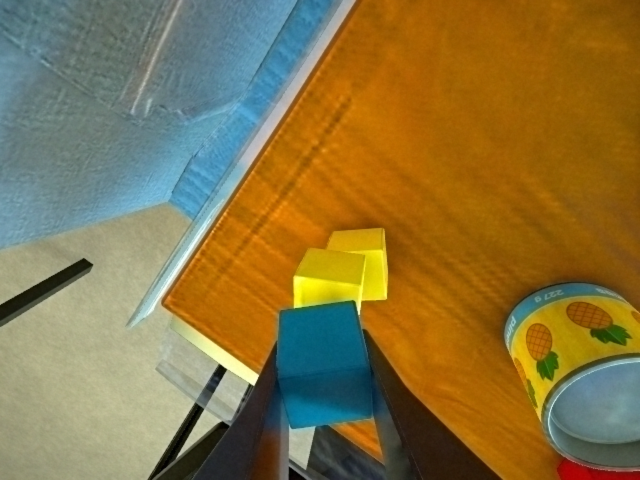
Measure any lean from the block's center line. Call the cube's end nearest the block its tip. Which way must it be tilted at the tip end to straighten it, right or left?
right
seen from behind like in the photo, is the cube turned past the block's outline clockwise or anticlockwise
anticlockwise
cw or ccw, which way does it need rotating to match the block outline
cw
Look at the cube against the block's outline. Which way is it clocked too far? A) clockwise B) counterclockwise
B
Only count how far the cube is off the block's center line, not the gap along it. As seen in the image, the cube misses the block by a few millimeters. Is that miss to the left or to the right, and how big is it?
To the right, 1 mm
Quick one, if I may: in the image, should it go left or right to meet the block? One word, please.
left
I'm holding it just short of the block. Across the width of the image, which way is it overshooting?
To the right.
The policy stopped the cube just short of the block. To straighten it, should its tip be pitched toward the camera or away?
Its tip should be pitched away from the camera.
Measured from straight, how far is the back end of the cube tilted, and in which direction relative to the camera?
5°, away from the camera
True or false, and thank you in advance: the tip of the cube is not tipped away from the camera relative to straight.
True
